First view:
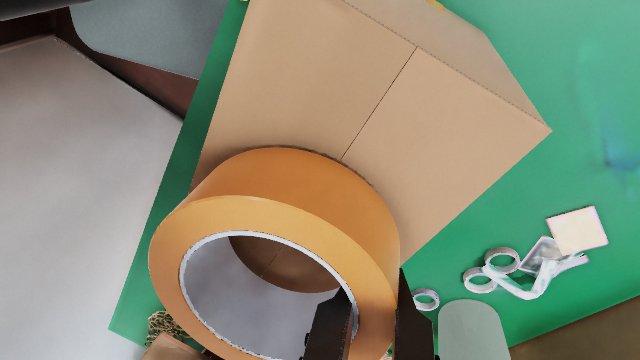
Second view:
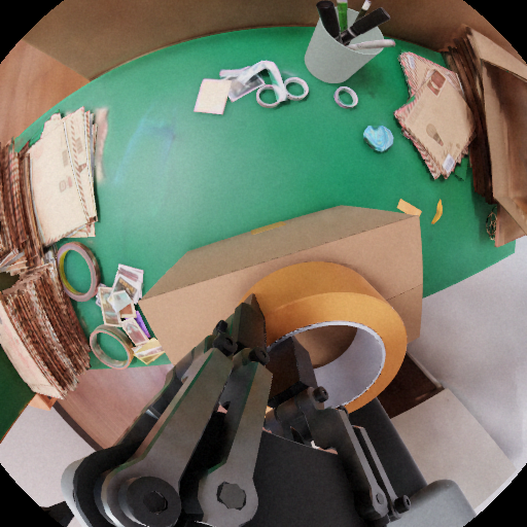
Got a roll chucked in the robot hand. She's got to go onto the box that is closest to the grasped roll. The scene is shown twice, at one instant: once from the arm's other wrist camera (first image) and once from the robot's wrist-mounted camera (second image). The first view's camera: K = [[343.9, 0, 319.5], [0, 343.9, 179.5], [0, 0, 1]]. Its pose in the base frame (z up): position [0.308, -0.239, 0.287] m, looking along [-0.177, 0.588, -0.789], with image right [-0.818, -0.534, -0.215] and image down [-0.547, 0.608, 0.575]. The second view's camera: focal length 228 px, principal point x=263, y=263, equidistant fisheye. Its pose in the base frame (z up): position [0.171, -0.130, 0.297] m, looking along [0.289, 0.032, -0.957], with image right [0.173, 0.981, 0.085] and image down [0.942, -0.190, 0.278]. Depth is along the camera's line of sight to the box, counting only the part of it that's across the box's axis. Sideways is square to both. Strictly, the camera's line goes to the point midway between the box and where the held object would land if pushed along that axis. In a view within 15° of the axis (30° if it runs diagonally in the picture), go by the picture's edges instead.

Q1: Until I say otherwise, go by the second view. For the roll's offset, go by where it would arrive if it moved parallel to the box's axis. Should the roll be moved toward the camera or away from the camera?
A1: away from the camera

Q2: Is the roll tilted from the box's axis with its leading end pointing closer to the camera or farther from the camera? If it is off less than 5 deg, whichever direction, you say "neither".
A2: neither

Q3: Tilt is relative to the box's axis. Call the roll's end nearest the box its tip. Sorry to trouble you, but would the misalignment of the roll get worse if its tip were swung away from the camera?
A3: No

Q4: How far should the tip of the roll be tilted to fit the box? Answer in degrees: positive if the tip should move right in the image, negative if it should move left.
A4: -5.1°

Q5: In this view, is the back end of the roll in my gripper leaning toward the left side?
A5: Yes
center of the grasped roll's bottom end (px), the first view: x=293, y=241
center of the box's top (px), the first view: x=293, y=228
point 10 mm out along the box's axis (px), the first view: x=288, y=241
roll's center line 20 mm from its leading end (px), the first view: x=281, y=268
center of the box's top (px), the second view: x=306, y=330
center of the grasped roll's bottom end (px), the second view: x=308, y=334
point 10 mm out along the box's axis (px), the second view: x=309, y=338
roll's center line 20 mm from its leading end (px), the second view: x=314, y=352
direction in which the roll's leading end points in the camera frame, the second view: [-0.02, -0.34, 0.94]
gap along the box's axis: 8 mm
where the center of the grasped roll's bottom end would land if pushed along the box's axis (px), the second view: x=305, y=328
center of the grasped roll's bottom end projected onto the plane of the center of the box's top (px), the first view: x=297, y=231

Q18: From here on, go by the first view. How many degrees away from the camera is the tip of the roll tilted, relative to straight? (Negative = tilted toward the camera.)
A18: 5.1°
